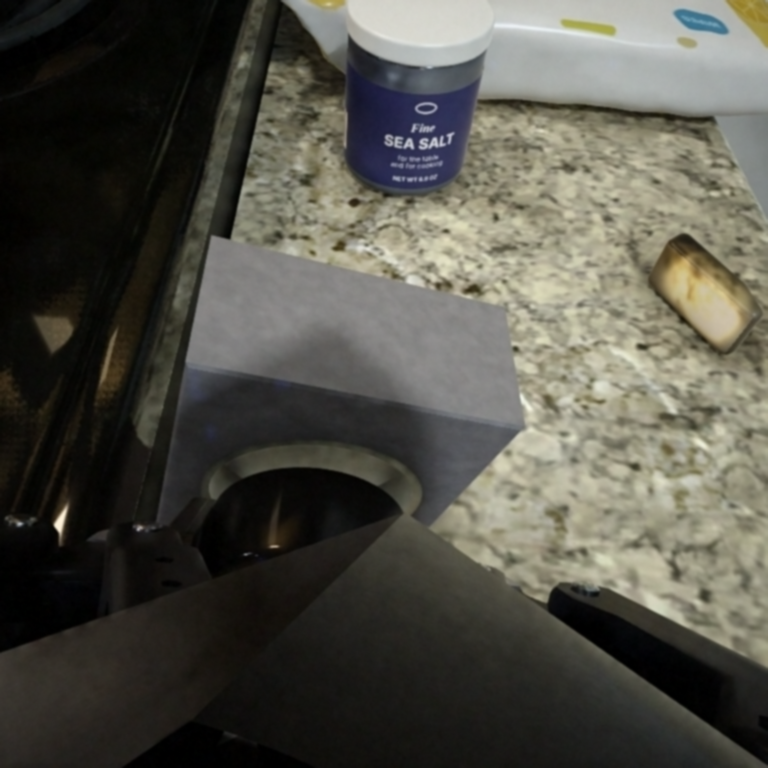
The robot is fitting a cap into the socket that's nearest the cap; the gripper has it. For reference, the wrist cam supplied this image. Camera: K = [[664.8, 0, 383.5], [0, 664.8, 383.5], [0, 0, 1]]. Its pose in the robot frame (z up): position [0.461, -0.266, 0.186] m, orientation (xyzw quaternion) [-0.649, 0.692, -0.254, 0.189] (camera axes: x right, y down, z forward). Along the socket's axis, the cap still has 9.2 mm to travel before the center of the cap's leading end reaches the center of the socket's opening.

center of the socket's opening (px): [312, 496]
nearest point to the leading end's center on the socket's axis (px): [310, 531]

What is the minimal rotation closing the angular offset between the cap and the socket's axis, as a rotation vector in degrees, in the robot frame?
[-1, -9, 2]

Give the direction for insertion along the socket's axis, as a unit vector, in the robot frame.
[1.00, -0.07, 0.00]

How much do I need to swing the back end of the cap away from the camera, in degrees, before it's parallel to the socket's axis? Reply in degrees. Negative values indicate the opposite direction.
9

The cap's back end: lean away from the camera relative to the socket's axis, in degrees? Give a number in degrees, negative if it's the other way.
-9
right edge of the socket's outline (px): [411, 500]
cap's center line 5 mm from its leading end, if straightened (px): [309, 545]

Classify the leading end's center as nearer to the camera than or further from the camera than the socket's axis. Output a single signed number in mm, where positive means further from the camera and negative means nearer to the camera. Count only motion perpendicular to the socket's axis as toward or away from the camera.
-3.0

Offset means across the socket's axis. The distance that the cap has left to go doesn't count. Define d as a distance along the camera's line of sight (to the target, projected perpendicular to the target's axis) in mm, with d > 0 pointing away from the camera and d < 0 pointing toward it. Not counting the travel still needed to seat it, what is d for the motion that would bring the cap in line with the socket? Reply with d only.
3.0
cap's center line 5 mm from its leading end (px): [308, 544]

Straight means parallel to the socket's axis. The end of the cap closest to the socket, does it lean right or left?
It leans right.

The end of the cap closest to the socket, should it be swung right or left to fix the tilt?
It should be swung left.
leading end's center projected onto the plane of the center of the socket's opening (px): [312, 490]
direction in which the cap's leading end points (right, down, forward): [0.01, -0.70, 0.71]
